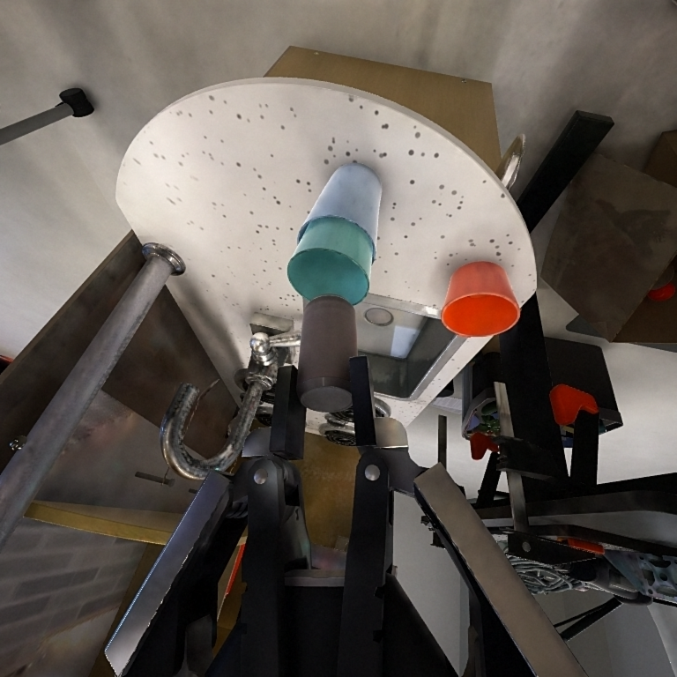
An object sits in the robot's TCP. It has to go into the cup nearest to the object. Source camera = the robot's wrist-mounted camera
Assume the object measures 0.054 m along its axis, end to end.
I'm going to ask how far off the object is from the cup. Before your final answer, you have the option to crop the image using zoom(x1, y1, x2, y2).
zoom(220, 220, 440, 440)
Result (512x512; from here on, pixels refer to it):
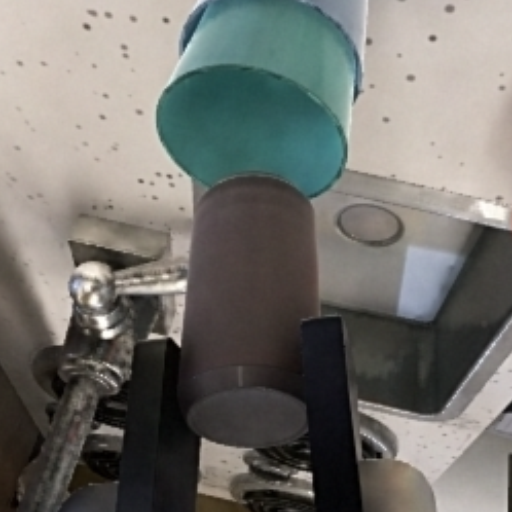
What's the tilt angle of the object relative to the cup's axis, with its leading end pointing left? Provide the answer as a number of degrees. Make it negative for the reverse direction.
+10
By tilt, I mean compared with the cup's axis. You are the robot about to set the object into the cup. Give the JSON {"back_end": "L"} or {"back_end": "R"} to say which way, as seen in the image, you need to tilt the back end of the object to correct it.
{"back_end": "L"}
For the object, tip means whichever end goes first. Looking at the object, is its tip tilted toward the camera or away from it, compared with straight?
away
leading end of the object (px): (254, 209)
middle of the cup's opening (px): (250, 142)
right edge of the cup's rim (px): (338, 169)
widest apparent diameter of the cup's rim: 187 px
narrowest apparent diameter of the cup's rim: 122 px
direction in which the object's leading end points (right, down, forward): [0.00, -0.78, 0.63]
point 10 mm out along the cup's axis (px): (240, 173)
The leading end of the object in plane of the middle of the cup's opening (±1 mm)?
no
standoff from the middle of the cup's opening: 19.4 mm
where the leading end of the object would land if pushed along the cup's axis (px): (272, 146)
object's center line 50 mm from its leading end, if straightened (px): (197, 410)
